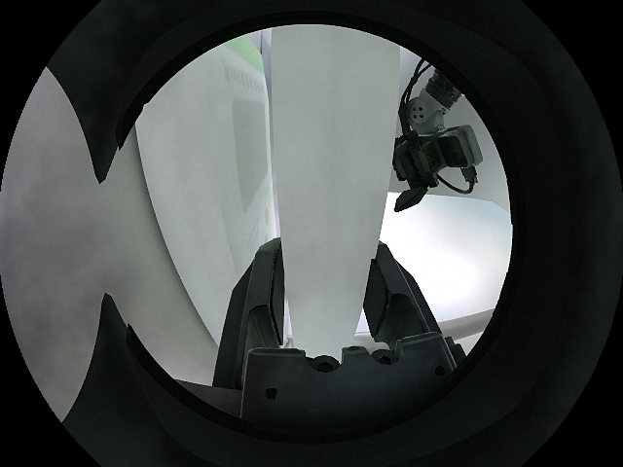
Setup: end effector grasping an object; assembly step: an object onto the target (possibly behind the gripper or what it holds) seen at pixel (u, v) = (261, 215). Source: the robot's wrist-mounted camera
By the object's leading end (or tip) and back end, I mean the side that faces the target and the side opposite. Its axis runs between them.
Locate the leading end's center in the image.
[290, 205]
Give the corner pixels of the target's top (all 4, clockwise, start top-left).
[206, 64], [269, 92], [279, 257], [266, 361]
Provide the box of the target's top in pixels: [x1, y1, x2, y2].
[206, 64, 279, 361]
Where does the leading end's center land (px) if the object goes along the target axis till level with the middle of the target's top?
[255, 206]
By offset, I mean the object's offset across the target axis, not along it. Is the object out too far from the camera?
No
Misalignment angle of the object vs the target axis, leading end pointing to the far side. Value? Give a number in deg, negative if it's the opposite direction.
0
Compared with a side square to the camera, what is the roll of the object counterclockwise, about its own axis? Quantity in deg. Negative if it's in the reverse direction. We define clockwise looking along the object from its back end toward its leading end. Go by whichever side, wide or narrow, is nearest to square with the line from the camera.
26
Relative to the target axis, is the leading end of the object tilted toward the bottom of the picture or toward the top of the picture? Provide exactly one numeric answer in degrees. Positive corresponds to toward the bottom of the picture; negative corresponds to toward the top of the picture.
1
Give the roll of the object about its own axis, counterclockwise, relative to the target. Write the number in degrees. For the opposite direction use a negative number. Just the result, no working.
1
